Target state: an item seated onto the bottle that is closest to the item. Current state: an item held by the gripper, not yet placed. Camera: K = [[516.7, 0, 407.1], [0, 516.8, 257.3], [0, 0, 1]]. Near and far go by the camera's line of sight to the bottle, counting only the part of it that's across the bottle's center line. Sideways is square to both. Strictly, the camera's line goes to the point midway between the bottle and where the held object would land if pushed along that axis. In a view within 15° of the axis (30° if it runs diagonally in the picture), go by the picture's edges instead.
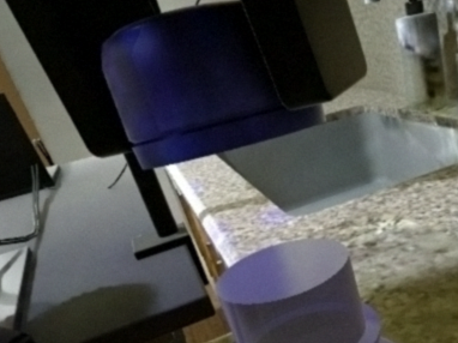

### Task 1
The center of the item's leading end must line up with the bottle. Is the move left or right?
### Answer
Right

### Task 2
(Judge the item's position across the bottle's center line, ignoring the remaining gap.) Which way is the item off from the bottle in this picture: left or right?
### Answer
left

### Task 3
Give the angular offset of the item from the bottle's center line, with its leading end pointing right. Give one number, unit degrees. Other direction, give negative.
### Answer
1

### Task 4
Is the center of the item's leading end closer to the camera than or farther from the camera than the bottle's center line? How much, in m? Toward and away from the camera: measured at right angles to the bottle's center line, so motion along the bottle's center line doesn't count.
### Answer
0.0023 m closer

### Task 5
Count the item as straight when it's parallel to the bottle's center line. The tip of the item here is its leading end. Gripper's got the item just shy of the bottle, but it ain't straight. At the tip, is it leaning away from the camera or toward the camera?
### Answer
Toward

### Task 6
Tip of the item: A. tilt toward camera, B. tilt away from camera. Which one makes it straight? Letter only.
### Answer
B
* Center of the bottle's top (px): [282, 267]
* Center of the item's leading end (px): [237, 143]
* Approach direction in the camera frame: [0.17, 0.88, 0.44]
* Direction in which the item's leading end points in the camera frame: [0.23, 0.92, 0.32]
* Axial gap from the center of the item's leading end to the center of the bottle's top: 0.0251 m
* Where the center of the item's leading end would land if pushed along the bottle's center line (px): [280, 273]
